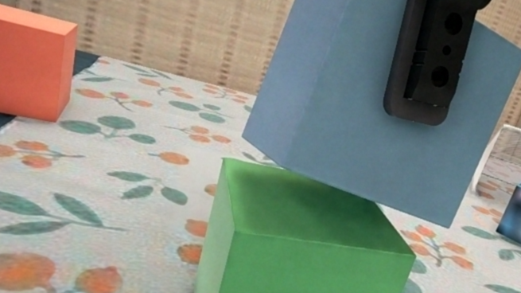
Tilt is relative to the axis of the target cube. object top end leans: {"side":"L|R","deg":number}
{"side":"R","deg":5}
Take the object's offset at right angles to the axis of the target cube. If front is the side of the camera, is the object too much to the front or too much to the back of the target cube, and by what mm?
Too much to the front, 2 mm.
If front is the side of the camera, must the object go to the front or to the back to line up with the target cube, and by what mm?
To the back, 2 mm.
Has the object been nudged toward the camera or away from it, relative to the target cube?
Toward it
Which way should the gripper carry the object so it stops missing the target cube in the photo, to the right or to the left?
It should carry it to the left.
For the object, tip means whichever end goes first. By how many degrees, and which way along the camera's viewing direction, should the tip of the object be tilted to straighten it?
14° away from the camera
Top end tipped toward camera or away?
away
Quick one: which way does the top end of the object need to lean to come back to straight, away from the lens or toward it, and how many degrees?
Toward the lens, 14°
